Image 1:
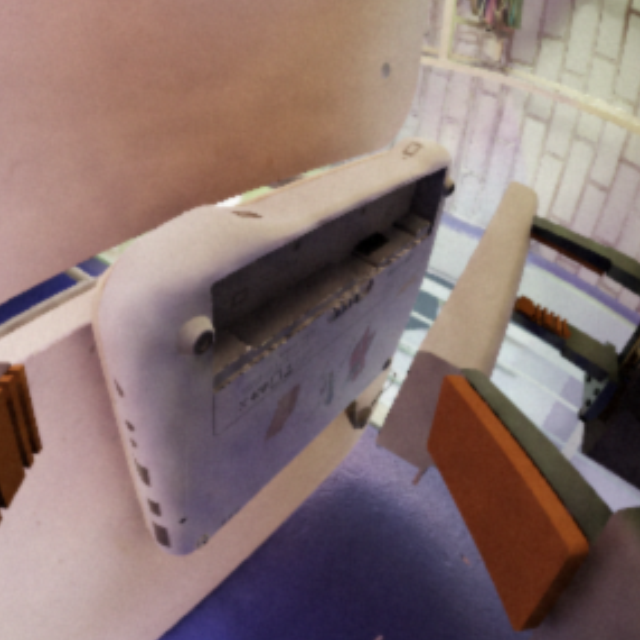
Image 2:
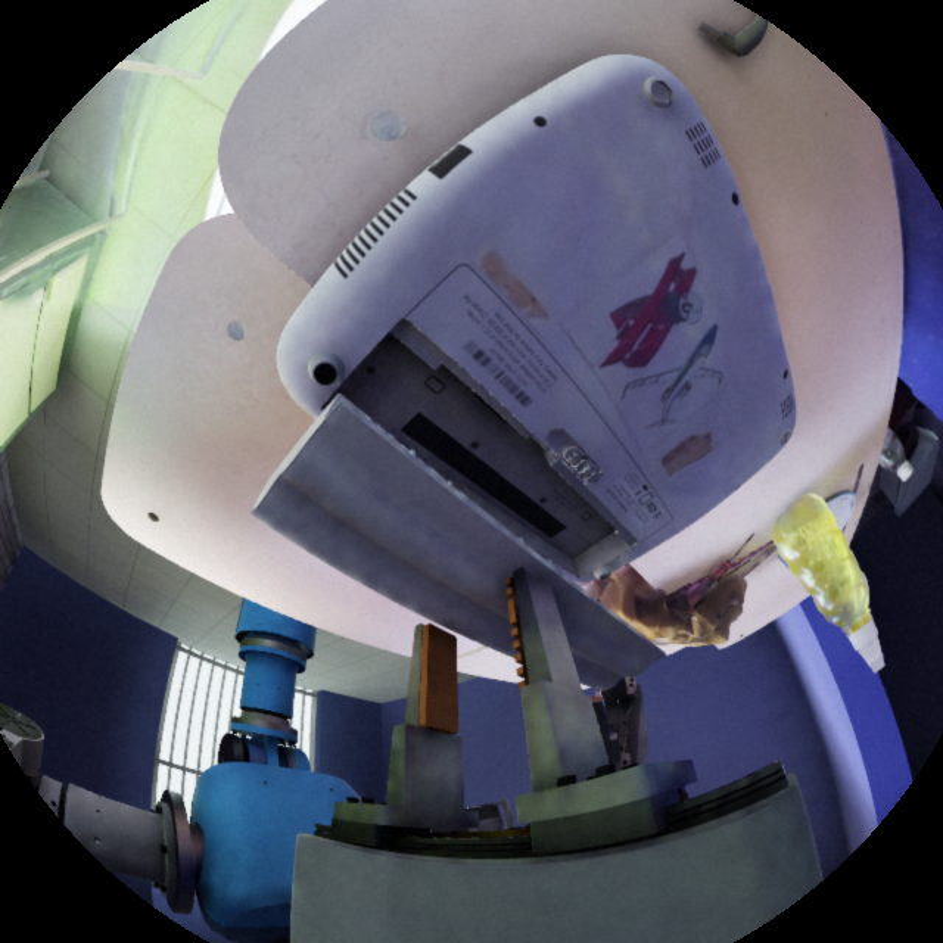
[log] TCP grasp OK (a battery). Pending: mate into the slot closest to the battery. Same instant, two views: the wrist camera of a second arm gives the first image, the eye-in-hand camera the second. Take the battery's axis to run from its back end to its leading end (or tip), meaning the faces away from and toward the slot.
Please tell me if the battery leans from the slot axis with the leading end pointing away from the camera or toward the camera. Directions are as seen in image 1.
toward
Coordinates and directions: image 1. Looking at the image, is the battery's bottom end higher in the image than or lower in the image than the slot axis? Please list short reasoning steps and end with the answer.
Leading end at (471, 265), slot at (362, 247)
Gap along the axis ≈ 51.2 mm
Pushed straight in, it lands at (374, 221)
Its miss has a component of 29.0 px up in the image
Scale that way ≈ 2.03 px/mm
Offset = 29.0 / 2.03 = 14.3 mm
Final answer: higher
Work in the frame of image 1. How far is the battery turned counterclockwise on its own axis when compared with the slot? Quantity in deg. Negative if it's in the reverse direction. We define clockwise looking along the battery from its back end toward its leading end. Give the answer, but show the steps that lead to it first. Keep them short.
Across its leading end, its midline runs from (456, 301) to (486, 227)
Matched to the slot, that would run from (456, 300) to (486, 227)
So it's rolled about 1° clockwise
Final answer: -1
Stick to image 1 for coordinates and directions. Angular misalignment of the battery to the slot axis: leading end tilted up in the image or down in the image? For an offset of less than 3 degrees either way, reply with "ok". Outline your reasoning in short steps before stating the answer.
Leading end at (471, 265)
20 mm back along its center line: (510, 286)
If it were straight, that would be at (510, 286)
The difference has a component of 0.1 px down in the image
At about 2.24 px/mm, that's 0.1 / 2.24 = 0.0 mm
Its back end leans asin(0.0 / 20) = 0° that way
Final answer: ok
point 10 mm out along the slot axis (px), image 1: (380, 255)
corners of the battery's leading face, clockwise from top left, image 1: (511, 179), (490, 234), (373, 442), (418, 347)
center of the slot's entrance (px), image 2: (525, 494)
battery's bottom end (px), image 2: (516, 590)
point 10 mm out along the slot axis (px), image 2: (529, 509)
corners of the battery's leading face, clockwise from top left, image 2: (340, 391), (644, 634), (587, 664), (269, 478)
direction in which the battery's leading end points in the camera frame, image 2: [-0.07, -0.57, 0.82]
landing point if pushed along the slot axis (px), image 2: (497, 500)
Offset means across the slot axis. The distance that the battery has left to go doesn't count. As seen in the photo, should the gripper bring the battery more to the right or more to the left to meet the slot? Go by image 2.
It should bring it more to the right.
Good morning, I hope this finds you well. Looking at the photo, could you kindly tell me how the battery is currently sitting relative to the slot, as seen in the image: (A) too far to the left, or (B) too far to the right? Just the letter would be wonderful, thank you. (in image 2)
A
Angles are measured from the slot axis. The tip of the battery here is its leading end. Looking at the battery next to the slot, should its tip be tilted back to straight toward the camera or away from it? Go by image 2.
Its tip should be tilted back toward the camera.
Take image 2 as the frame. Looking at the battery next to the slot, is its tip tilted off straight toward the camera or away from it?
Its tip is tilted off away from the camera.
